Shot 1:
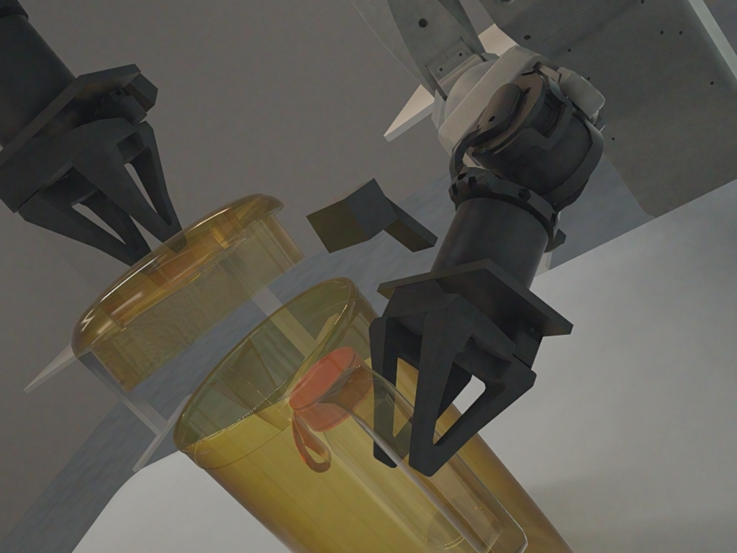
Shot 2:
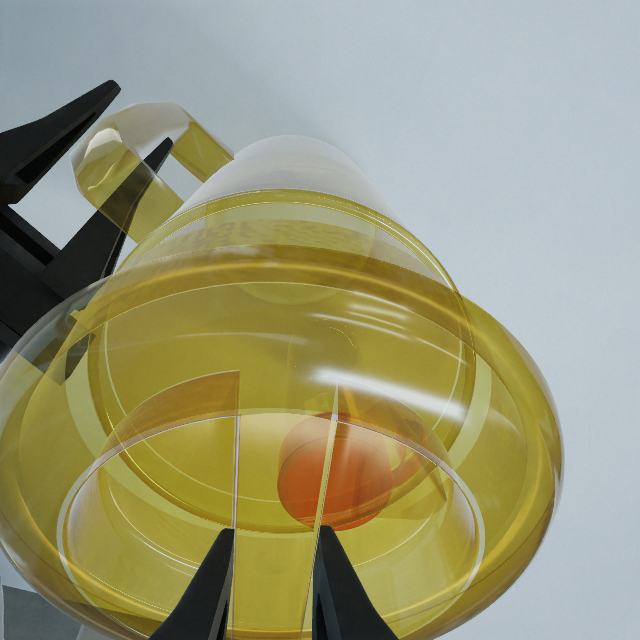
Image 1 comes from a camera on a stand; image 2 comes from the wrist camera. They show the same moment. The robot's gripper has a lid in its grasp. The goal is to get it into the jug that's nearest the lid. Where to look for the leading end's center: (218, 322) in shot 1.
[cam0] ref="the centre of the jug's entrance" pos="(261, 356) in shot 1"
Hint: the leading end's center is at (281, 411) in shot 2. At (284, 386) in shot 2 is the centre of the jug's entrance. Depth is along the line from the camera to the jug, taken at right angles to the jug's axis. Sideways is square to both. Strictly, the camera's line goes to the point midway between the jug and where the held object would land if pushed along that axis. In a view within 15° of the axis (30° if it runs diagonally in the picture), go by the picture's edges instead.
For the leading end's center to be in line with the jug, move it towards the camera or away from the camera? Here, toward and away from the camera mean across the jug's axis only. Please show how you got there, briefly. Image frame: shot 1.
Shot 1: leading end at (218, 322), jug at (261, 356)
Shot 2: leading end at (281, 411), jug at (284, 386)
Let g be the gap along the axis, d the offset away from shot 1's camera, and s the offset to the right in shot 1
s ≈ -5.4 mm
In shot 1 it looks 33.0 mm out along the axis: 0.97 g + 0.25 d = 33.0
In shot 2 it looks 8.0 mm out along the axis: 0.5 g + 0.76 d + 0.42 s = 8.0
Solving: g = 36.8 mm, d = -10.7 mm
Answer: Away

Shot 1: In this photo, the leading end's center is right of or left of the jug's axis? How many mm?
5.4 mm left

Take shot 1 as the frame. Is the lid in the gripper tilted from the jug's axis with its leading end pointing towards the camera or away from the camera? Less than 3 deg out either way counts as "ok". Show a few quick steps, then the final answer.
If it were straight, the lid would be seen about 79° from end-on
It's seen about 89° from end-on
Its back end leans 89 - 79 = 10° away from the camera, so its leading end points towards the camera
Answer: Towards

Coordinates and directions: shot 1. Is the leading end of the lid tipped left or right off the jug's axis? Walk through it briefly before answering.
Leading end at (218, 322)
50 mm back along its center line: (166, 256)
If it were straight, that would be at (160, 261)
The difference has a component of 7.8 px right
At about 1.71 px/mm, that's 7.8 / 1.71 = 4.6 mm
Its back end leans asin(4.6 / 50) = 5° that way, so its leading end points left
Answer: Left
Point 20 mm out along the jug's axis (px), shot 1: (240, 333)
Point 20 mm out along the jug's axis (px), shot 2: (282, 414)
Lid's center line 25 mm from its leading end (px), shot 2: (278, 473)
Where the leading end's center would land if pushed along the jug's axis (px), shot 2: (284, 358)
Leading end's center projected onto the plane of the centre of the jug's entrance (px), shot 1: (258, 365)

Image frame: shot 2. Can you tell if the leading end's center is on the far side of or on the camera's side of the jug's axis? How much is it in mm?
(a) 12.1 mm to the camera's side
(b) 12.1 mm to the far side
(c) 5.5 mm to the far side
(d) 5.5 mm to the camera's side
a

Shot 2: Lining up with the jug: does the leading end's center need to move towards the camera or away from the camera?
Away
